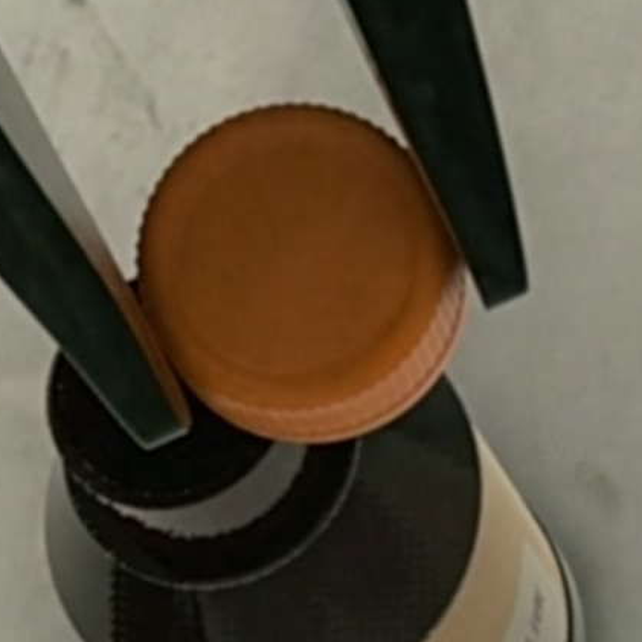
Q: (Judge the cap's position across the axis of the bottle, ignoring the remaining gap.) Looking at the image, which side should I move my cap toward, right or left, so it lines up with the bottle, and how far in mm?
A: Left, 14.6 mm
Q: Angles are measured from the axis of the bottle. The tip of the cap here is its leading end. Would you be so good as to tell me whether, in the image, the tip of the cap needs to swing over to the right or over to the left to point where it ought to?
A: It needs to swing 6° over to the right.
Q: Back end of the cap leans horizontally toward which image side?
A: Right
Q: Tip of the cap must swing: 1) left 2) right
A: 2
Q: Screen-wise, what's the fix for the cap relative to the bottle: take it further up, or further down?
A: Take it further down on the screen.
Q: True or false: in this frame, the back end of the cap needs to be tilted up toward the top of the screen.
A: True
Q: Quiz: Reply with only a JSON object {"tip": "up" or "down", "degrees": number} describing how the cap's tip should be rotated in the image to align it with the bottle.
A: {"tip": "down", "degrees": 10}
